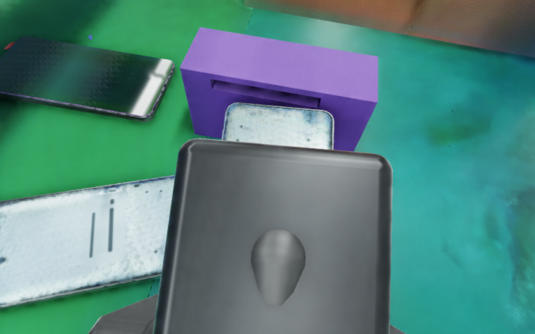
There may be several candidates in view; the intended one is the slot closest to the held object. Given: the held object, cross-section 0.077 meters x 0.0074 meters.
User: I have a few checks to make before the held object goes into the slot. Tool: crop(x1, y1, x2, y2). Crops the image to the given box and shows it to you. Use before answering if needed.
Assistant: crop(130, 0, 380, 250)
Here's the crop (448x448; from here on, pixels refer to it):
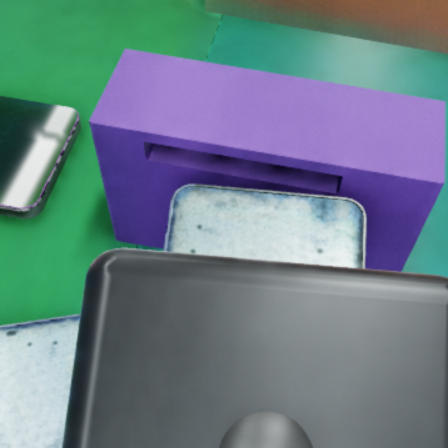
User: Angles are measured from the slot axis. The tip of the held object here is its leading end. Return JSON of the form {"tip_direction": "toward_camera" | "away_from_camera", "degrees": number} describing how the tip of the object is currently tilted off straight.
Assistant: {"tip_direction": "toward_camera", "degrees": 13}
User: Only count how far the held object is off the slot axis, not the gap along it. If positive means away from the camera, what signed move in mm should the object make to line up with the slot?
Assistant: -5 mm
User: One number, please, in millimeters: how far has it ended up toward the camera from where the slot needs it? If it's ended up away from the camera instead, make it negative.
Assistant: -5 mm
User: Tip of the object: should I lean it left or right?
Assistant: Right.
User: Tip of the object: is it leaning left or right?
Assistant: Left.
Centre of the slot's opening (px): (241, 168)
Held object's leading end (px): (269, 194)
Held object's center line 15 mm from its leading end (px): (266, 228)
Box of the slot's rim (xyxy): [143, 141, 343, 194]
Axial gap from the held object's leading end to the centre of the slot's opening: 5 mm
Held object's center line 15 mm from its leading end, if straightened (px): (263, 222)
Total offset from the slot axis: 14 mm
